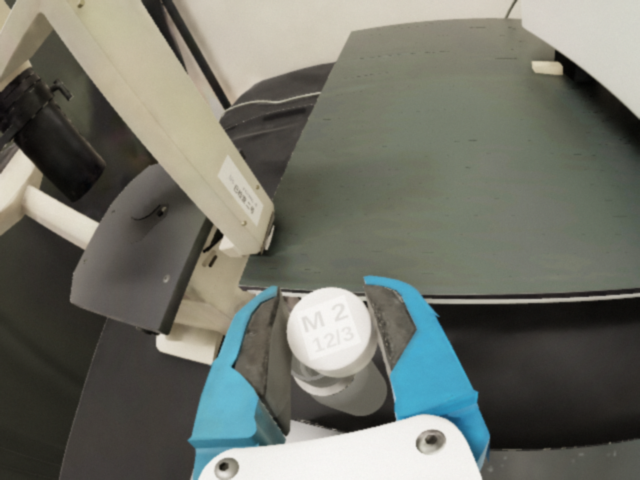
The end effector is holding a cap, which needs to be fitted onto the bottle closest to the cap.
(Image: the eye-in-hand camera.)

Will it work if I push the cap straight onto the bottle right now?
No. Swing the cap's rear end 3 deg left and 7 deg up in the image, pivoting on its leading end. Move the cap 0.0186 m left and 0.0025 m down in the image. Then push it straight on.
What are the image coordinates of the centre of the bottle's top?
(310, 350)
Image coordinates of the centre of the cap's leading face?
(338, 339)
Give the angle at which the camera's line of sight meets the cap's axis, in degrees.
16 deg
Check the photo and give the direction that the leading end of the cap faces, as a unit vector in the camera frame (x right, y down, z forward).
[0.24, 0.48, 0.84]
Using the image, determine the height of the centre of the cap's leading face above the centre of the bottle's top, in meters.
0.0081 m
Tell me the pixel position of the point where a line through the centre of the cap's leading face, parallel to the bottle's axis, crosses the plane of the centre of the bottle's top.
(342, 343)
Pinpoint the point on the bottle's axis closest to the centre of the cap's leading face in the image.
(305, 346)
